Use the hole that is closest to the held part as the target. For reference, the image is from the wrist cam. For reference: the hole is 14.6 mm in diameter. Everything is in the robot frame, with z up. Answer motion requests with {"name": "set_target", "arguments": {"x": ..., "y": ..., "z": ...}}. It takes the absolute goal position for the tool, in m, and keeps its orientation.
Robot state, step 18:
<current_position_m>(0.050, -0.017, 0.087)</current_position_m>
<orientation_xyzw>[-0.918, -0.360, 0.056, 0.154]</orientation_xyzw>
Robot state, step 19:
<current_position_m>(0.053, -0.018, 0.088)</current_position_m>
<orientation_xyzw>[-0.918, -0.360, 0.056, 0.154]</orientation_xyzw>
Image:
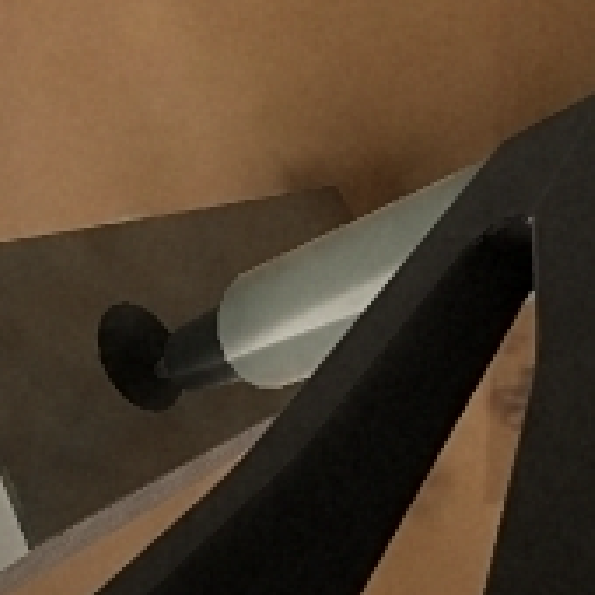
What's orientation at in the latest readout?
[-0.918, -0.360, 0.056, 0.154]
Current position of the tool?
(0.053, -0.018, 0.088)
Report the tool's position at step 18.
(0.050, -0.017, 0.087)
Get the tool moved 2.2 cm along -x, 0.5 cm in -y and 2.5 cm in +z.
{"name": "set_target", "arguments": {"x": 0.031, "y": -0.023, "z": 0.113}}
